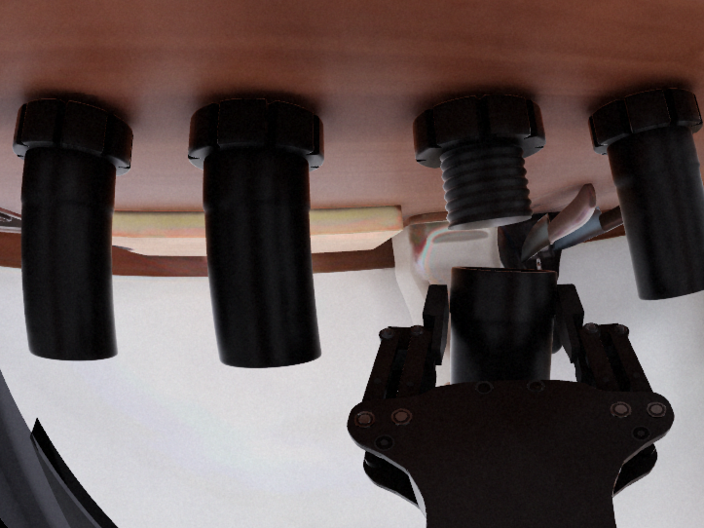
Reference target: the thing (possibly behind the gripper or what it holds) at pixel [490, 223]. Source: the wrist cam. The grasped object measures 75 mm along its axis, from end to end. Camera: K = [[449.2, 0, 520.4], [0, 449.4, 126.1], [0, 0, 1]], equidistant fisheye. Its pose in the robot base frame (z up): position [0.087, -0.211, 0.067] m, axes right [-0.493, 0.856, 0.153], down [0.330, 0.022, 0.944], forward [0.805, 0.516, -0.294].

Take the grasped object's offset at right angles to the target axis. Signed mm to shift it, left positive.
3.0 mm
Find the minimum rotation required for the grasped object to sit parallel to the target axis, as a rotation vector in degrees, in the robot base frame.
[-9, -6, 0]
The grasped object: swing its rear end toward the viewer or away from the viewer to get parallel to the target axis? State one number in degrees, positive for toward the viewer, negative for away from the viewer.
1
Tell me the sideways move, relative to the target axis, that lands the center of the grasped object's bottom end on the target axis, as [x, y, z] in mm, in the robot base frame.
[-0.6, -3.6, 0.0]
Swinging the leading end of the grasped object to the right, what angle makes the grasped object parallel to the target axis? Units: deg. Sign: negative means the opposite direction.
-11
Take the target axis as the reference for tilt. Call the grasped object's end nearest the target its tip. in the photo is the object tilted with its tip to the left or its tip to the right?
right
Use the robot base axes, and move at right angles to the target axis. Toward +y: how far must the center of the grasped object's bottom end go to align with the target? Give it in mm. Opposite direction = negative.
-3.6
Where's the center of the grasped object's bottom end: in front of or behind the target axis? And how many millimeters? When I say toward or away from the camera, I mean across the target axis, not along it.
Unclear from this view: probably between 10.0 mm in front and 8.0 mm behind. I'd look again from closer, or from another side.
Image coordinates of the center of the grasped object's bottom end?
(504, 269)
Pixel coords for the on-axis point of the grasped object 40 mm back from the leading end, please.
(500, 363)
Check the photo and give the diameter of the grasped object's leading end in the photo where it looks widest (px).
105 px
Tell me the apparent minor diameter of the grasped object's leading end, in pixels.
4 px
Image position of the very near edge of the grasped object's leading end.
(504, 271)
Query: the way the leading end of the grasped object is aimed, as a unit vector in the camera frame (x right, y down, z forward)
[0.04, -0.96, 0.28]
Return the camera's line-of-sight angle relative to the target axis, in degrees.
85°
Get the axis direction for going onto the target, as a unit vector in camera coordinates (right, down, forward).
[-0.15, -0.94, 0.29]
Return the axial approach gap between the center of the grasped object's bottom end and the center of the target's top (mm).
19.3 mm
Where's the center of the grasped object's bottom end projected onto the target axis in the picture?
(497, 270)
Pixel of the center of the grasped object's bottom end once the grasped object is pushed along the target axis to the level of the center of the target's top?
(497, 223)
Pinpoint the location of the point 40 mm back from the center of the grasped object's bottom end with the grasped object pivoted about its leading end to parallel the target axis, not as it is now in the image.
(519, 363)
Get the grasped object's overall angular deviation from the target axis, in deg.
11°
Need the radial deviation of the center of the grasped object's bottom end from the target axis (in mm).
3.7 mm
